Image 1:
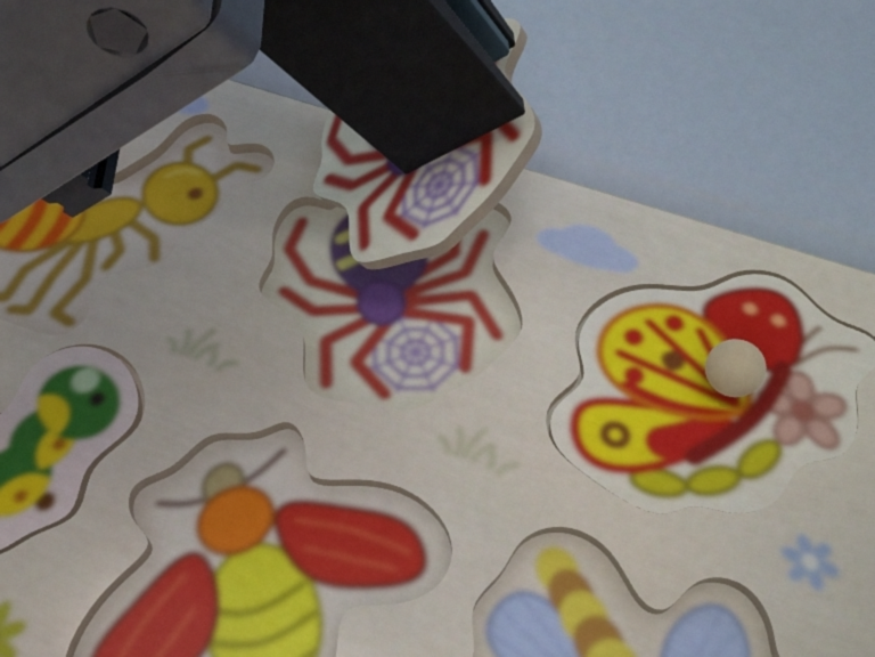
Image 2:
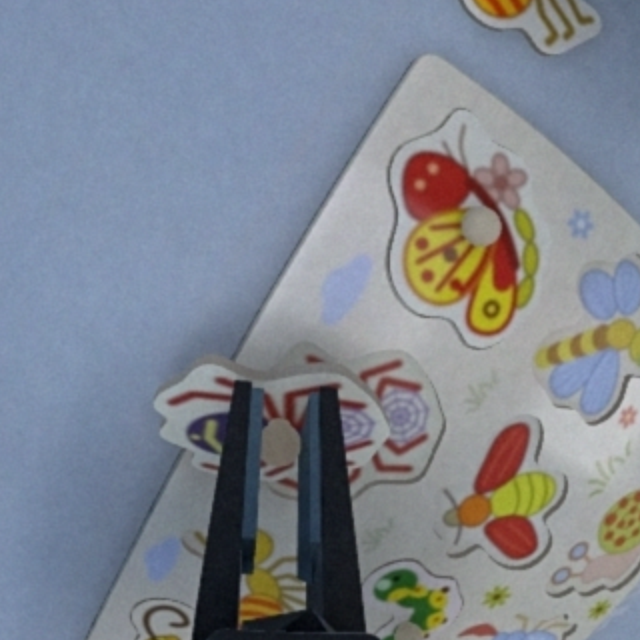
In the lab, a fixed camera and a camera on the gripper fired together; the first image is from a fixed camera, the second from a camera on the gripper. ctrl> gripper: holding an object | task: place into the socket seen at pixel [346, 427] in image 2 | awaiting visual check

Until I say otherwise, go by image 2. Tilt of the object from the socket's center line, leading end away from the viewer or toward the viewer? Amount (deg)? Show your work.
If it were straight, the object would be seen about 24° from end-on
It's seen about 56° from end-on
Its tail end leans 56 - 24 = 32° away from the viewer, so its leading end points toward the viewer
So: toward, 32°

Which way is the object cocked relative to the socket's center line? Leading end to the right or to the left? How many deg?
right, 9°

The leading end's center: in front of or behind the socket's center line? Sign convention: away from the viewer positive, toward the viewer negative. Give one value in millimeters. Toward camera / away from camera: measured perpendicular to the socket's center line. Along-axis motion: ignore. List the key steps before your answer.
Image 2: leading end at [271, 422], socket at [346, 427]
Image 1: leading end at [426, 139], socket at [395, 276]
Let g be the gap along the axis, d the offset away from image 2's camera, and s the offset to the right in image 2
s ≈ -22.4 mm
In image 2 it looks -8.5 mm out along the axis: 0.44 g + 0.89 d + 0.13 s = -8.5
In image 1 it looks 31.2 mm out along the axis: 0.58 g - 0.21 d - 0.79 s = 31.2
Solving: g = 17.8 mm, d = -15.1 mm
So: -15.1
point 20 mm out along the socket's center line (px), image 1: [392, 222]
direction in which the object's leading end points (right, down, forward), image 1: [0.53, 0.43, 0.73]
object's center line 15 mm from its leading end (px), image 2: [269, 467]
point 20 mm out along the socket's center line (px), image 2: [355, 455]
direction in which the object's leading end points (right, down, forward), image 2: [0.00, -0.80, 0.60]
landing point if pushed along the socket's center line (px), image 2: [270, 399]
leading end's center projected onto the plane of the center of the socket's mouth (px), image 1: [426, 190]

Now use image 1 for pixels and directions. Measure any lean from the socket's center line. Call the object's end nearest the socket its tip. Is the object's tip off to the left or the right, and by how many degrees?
The right, 32°

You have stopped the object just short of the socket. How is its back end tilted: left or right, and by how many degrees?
Left, 32°
